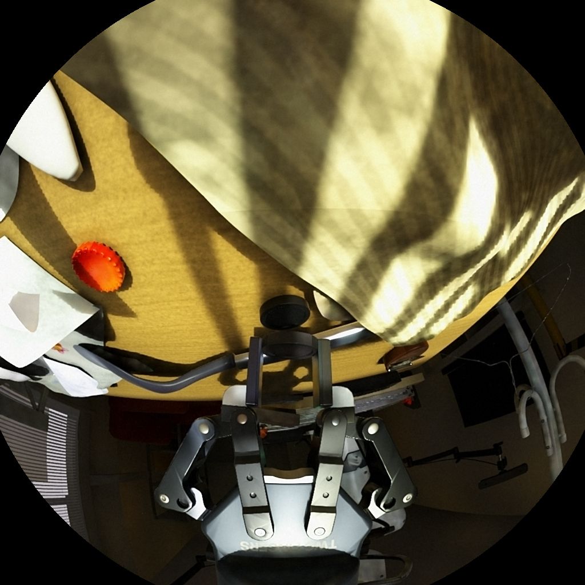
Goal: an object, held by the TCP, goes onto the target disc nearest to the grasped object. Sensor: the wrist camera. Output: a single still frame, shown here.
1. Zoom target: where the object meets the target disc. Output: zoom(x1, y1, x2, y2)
zoom(220, 250, 340, 370)
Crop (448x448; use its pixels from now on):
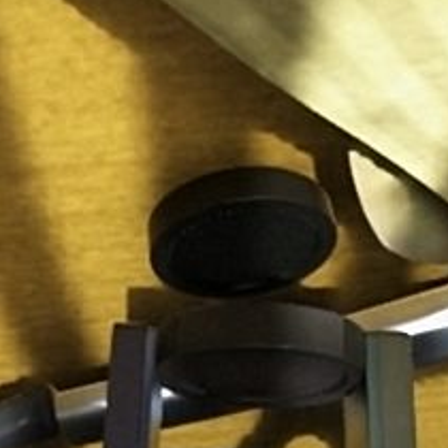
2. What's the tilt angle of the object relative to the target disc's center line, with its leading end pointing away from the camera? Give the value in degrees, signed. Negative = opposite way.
-5
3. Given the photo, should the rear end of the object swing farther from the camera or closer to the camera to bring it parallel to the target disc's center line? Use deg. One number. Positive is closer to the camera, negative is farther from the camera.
5
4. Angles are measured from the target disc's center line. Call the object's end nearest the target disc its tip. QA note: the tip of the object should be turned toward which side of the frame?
Left
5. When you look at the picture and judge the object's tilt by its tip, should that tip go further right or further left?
The tip should go further left.
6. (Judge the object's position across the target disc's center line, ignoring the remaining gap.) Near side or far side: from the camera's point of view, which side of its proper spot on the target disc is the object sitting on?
Near side
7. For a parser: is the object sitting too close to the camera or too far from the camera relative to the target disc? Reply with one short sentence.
It is too close to the camera.
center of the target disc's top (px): (244, 253)
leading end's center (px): (261, 340)
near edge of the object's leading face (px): (252, 300)
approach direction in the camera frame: [-0.16, -0.78, 0.60]
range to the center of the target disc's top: 14.0 cm
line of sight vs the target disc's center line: 59°
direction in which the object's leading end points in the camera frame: [0.01, -0.85, 0.53]
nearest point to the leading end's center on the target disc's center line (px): (262, 356)
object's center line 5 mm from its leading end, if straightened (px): (266, 370)
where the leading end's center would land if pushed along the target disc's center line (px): (243, 235)
